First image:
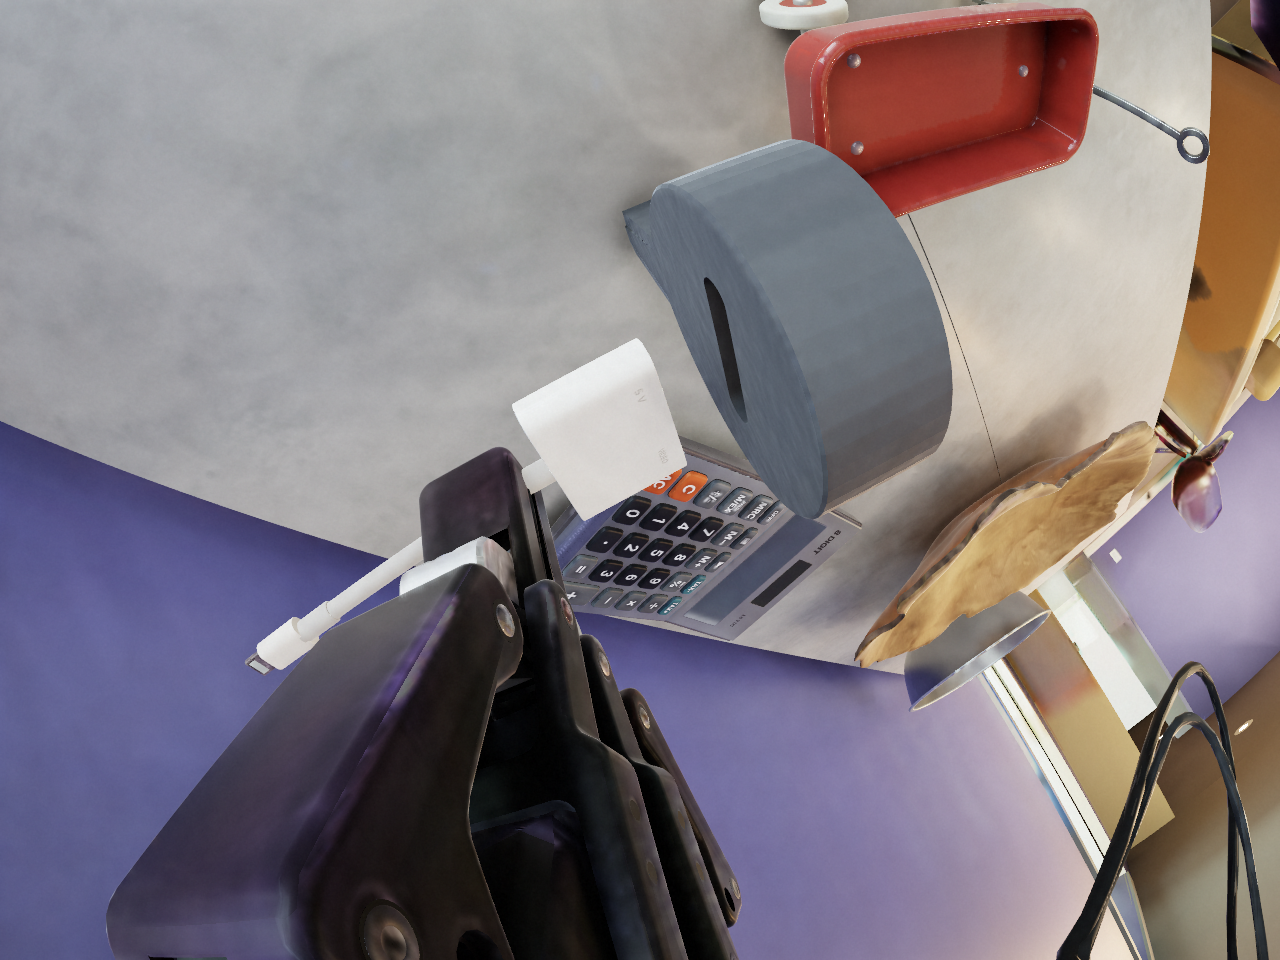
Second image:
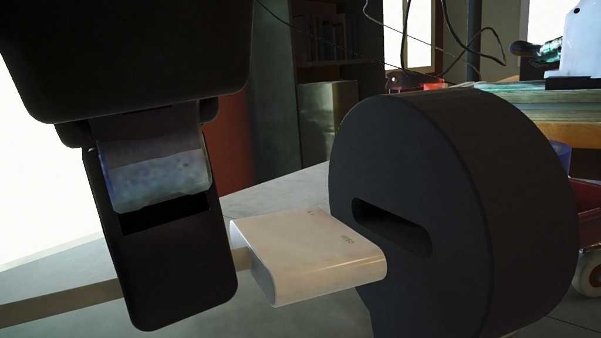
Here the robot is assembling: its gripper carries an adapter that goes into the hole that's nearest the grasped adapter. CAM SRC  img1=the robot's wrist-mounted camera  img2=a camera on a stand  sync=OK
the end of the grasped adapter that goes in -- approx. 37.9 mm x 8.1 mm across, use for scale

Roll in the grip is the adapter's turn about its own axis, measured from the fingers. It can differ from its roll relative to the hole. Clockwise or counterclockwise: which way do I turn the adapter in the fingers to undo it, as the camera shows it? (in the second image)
counterclockwise
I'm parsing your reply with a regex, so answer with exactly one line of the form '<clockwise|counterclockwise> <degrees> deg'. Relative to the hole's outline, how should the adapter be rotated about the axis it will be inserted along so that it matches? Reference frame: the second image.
counterclockwise 3 deg
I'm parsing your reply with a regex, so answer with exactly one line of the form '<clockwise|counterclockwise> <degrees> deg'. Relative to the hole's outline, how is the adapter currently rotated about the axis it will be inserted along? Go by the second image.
clockwise 3 deg
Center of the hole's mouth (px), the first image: [727, 356]
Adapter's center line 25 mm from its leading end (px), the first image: [555, 466]
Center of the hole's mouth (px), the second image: [385, 224]
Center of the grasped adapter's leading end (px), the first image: [664, 407]
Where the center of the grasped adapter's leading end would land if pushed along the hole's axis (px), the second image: [394, 225]
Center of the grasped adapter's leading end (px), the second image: [344, 237]
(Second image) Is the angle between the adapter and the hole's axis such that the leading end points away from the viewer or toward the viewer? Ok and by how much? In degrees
2 degrees away
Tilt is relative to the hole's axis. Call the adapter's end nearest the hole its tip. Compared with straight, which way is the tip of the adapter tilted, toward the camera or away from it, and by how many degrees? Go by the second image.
Away from the camera, 2°
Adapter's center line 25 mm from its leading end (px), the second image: [252, 256]
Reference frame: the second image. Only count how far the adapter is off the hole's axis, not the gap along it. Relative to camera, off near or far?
Near
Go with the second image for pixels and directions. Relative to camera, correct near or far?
Far
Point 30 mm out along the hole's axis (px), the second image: [288, 249]
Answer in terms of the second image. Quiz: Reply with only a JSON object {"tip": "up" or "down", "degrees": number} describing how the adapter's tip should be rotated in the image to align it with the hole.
{"tip": "up", "degrees": 2}
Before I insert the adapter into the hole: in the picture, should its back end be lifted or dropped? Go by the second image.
Dropped
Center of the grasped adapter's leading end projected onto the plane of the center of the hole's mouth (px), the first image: [733, 374]
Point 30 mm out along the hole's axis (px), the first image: [592, 419]
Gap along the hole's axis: 15.9 mm
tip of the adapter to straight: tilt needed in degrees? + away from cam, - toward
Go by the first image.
-2°
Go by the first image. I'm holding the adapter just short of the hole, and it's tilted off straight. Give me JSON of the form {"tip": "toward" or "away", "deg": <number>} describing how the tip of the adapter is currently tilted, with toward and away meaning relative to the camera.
{"tip": "away", "deg": 2}
